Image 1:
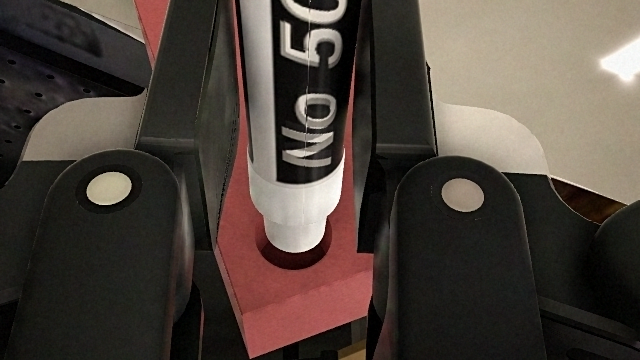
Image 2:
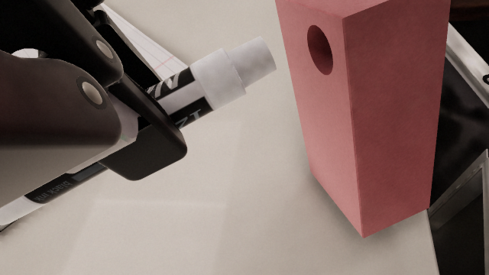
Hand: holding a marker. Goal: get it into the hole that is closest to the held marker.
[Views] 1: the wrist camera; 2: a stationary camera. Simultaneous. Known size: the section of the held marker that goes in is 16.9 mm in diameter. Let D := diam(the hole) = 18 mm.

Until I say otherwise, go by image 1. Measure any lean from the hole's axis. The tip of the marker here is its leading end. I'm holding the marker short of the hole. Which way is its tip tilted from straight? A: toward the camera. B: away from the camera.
A
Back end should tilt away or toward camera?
toward
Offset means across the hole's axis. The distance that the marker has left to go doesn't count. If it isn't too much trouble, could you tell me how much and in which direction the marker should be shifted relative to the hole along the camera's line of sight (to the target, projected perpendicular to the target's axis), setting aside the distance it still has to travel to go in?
7.5 mm away from the camera
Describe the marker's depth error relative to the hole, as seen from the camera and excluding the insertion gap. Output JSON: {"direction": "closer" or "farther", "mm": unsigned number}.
{"direction": "closer", "mm": 7.5}
